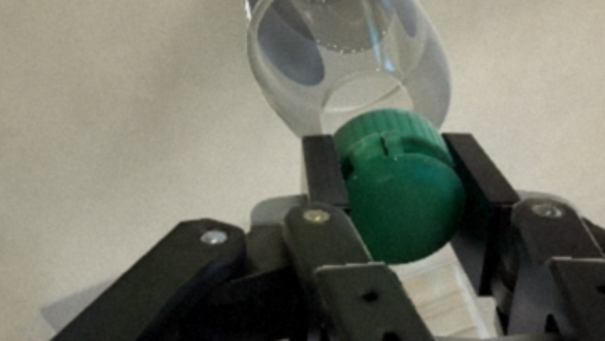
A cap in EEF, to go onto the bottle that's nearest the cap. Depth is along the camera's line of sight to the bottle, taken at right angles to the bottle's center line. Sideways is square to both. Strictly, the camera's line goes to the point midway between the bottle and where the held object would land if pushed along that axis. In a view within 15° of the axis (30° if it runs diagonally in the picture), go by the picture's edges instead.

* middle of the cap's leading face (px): (383, 163)
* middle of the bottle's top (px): (365, 111)
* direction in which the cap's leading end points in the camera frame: [-0.04, -0.51, 0.86]
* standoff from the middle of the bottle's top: 18.2 mm
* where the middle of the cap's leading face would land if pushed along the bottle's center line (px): (371, 128)
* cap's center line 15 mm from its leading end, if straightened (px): (395, 198)

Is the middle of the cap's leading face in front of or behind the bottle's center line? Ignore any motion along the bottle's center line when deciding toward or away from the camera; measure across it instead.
behind

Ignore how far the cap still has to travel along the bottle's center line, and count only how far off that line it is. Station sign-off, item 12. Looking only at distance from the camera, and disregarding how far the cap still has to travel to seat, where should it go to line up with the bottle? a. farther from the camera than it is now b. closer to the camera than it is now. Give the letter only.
b

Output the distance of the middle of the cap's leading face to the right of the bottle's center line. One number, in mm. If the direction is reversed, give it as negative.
0.2

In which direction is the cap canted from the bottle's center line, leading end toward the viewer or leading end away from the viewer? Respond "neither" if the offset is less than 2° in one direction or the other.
neither

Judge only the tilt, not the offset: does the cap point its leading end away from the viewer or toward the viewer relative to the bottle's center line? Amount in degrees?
1° toward
